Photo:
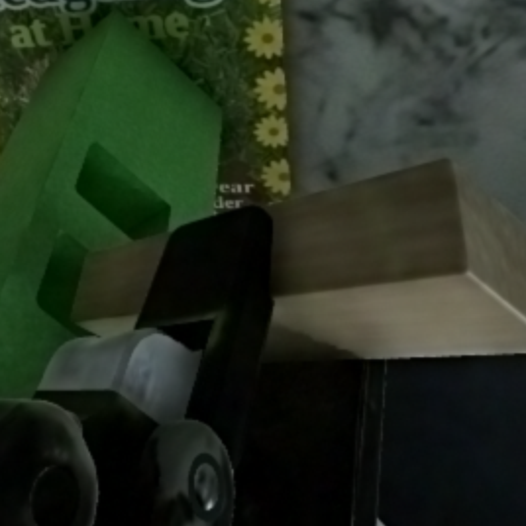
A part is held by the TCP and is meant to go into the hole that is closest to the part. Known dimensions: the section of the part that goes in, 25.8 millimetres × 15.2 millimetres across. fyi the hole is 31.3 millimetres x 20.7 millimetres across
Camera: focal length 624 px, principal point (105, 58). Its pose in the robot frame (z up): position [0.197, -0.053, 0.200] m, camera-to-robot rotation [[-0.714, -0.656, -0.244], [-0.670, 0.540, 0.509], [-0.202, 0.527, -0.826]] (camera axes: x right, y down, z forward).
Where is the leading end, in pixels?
(121, 310)
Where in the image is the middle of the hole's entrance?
(100, 304)
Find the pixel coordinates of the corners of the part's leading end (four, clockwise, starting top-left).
(84, 252), (169, 299), (158, 368), (66, 322)
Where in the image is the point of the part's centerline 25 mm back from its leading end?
(208, 295)
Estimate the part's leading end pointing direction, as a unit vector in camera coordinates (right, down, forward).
[-0.63, 0.38, 0.68]
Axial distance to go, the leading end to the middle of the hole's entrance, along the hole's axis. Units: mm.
6 mm
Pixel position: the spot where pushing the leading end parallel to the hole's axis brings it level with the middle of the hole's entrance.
(102, 319)
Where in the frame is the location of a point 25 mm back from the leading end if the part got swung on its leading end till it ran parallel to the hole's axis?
(211, 266)
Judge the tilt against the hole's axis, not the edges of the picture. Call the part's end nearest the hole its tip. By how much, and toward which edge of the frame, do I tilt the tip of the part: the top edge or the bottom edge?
10° toward the bottom edge
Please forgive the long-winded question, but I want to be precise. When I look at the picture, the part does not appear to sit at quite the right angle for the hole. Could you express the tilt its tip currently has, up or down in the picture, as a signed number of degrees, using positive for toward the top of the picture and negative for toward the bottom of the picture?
+10°
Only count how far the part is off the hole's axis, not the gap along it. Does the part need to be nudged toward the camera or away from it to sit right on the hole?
Away from it
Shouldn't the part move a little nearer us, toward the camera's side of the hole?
No
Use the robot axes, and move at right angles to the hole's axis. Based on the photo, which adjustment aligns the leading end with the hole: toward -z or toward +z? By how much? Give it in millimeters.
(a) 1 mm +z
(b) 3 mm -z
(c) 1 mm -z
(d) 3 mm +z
b
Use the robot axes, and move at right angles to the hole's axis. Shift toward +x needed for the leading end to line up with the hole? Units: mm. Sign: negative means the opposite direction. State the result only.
2
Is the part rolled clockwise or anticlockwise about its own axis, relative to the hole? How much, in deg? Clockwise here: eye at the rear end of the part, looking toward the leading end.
11 degrees anticlockwise
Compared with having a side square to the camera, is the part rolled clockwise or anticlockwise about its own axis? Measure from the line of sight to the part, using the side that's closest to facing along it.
clockwise
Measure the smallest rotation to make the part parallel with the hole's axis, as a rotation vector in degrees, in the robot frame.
[14, 0, 2]
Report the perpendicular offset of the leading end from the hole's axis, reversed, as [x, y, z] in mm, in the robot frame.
[1.6, 0.0, -2.7]
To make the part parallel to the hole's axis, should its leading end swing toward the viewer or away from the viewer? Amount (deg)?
9 degrees toward
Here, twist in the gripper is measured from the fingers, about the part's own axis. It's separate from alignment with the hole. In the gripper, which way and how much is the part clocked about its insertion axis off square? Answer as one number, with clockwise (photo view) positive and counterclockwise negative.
-12°
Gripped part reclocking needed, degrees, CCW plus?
-12°
